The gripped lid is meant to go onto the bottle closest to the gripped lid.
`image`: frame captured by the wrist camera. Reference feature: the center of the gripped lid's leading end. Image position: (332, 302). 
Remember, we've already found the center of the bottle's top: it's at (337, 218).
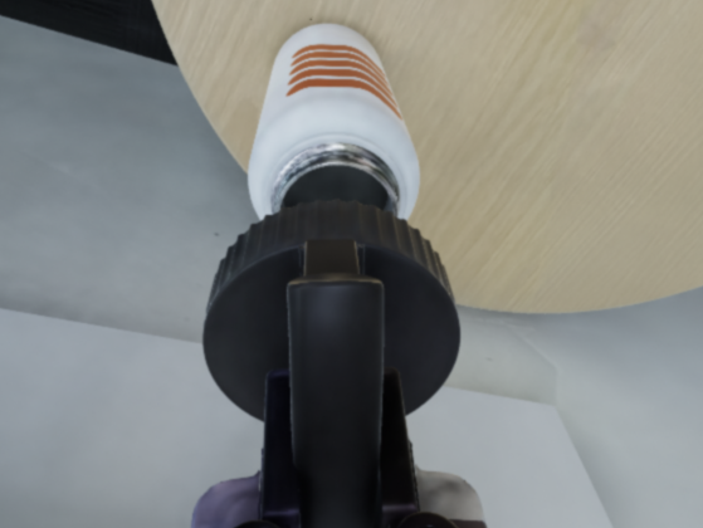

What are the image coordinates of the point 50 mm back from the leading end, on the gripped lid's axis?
(336, 443)

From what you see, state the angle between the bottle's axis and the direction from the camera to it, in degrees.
29°

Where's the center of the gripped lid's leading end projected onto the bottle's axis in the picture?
(347, 369)

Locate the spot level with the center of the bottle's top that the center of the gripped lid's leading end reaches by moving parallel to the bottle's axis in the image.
(326, 165)

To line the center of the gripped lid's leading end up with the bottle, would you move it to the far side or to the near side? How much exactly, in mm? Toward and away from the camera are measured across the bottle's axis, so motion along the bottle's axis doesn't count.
Far side, 27.0 mm

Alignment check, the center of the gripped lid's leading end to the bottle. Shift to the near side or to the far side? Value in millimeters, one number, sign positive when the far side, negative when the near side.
27.0
